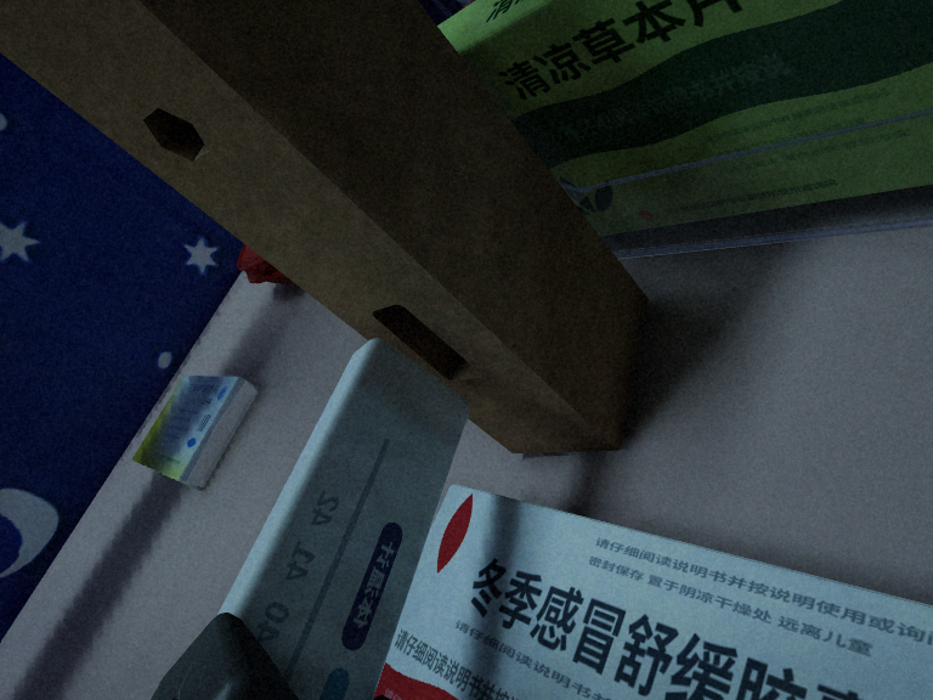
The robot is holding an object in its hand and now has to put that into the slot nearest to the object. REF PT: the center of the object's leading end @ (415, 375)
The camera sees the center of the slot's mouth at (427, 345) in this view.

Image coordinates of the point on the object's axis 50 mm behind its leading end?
(327, 585)
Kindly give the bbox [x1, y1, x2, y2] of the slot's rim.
[372, 304, 482, 381]
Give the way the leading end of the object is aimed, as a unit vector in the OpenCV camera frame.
[0.27, -0.73, 0.62]
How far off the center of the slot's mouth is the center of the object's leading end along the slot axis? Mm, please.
6.2 mm
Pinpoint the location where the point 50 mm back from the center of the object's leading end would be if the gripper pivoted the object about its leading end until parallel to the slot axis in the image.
(333, 598)
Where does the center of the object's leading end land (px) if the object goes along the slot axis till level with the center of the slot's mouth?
(424, 352)
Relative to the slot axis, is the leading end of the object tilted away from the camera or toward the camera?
Away
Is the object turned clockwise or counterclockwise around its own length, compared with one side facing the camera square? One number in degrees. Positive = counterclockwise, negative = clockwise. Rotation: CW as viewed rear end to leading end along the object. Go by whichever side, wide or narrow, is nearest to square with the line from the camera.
-24
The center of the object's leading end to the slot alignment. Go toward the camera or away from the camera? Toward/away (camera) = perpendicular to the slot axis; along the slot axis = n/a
Toward
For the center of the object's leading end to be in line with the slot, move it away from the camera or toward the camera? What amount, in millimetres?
Toward, 3.6 mm
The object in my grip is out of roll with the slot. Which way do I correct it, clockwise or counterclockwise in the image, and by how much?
Clockwise, by 12°.
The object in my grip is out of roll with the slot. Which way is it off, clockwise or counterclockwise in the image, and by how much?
Counterclockwise, by 12°.
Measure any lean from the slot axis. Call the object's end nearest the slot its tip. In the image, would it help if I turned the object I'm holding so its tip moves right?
No
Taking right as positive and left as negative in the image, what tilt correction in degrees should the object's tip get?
-2°
